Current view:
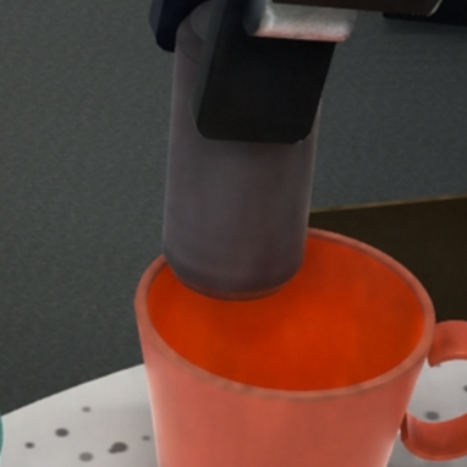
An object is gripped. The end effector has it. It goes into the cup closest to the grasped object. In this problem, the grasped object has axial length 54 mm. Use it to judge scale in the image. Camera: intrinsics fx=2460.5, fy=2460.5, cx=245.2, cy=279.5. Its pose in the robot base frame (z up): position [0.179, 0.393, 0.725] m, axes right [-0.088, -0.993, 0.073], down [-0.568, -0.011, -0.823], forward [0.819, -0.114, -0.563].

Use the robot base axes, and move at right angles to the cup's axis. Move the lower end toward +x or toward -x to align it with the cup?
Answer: -x

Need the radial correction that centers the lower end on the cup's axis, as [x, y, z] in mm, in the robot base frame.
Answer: [-10.5, -9.8, 0.0]

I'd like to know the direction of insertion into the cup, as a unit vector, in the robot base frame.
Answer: [0.00, 0.00, -1.00]

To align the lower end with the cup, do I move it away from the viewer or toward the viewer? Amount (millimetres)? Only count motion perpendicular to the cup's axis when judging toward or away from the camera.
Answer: toward, 9.0 mm

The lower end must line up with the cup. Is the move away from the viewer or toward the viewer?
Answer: toward

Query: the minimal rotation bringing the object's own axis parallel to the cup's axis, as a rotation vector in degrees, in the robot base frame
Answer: [0, 0, 0]

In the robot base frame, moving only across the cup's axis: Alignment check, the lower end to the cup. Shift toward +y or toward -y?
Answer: -y
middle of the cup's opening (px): (285, 305)
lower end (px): (231, 266)
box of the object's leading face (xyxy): [168, 231, 294, 303]
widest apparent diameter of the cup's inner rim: 279 px
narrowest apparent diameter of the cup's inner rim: 159 px
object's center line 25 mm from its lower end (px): (241, 158)
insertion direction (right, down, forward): [-0.07, 0.82, 0.56]
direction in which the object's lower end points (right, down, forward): [-0.08, 0.82, 0.57]
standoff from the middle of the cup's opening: 1.8 mm
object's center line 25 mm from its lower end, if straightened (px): (240, 157)
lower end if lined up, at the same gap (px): (286, 298)
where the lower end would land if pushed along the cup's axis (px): (231, 274)
